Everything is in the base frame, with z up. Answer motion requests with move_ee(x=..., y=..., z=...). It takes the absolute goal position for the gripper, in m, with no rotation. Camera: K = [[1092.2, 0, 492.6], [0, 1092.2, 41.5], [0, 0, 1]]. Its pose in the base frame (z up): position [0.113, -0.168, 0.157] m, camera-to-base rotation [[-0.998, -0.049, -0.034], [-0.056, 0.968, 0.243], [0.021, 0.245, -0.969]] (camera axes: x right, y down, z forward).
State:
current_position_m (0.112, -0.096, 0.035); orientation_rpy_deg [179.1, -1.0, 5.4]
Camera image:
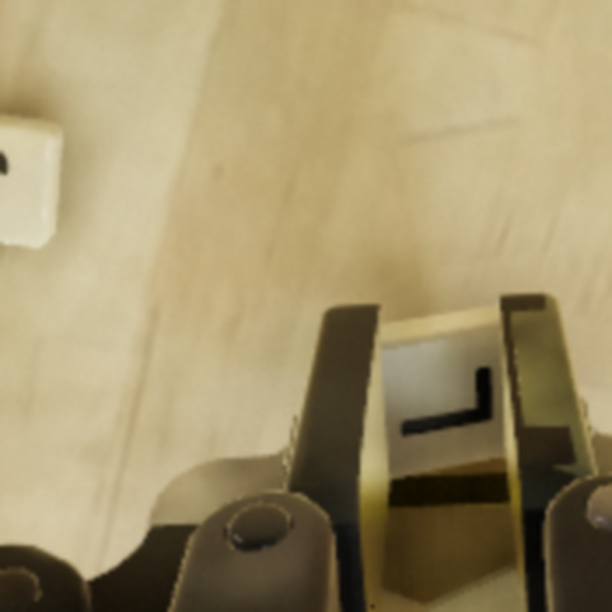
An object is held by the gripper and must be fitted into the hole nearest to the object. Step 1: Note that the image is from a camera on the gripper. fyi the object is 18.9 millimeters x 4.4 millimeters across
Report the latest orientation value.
[179.1, -1.0, 5.4]

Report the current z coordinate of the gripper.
0.035 m
